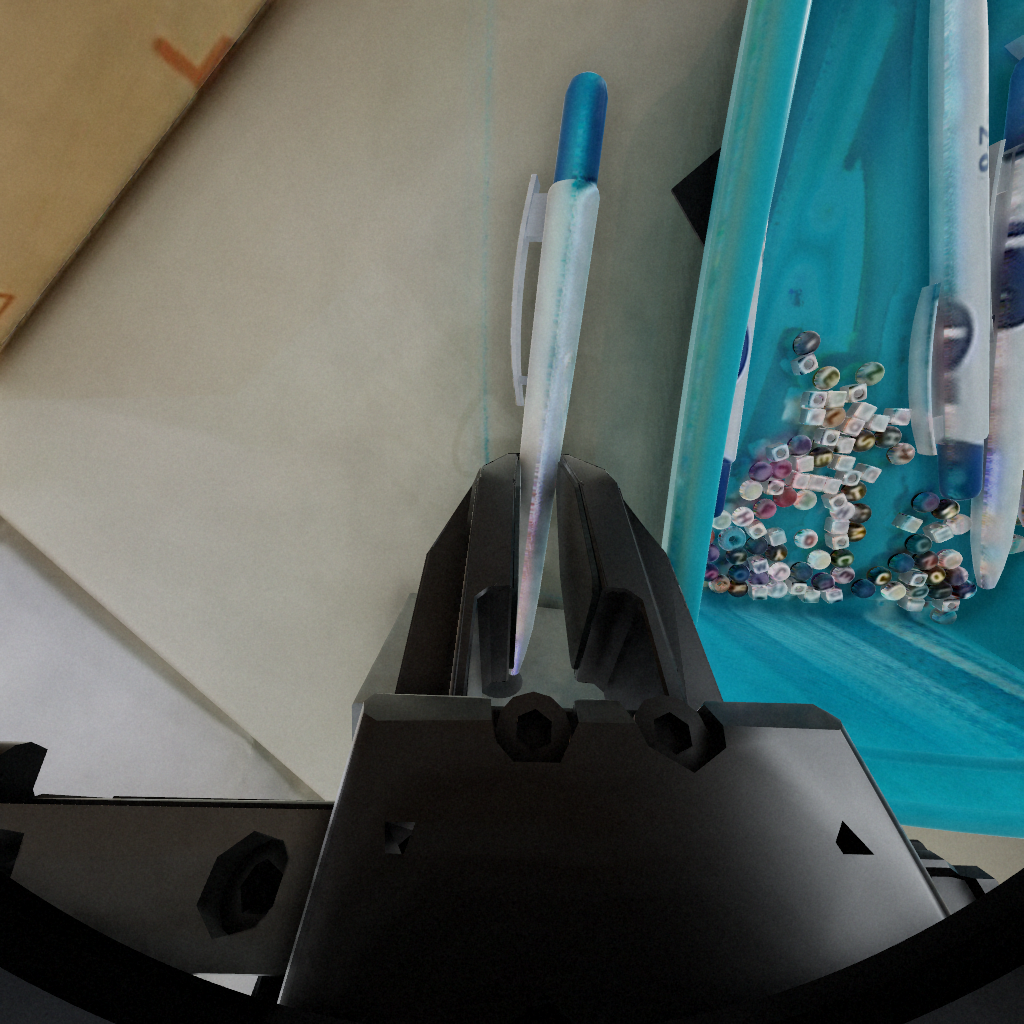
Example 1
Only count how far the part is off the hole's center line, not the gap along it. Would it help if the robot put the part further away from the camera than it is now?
No
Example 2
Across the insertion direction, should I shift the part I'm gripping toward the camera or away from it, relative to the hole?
I should shift it toward the camera.
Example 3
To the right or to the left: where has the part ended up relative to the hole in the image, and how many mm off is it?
To the right, 4.1 mm
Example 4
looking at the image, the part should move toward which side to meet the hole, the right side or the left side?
the left side
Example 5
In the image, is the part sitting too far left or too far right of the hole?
Right
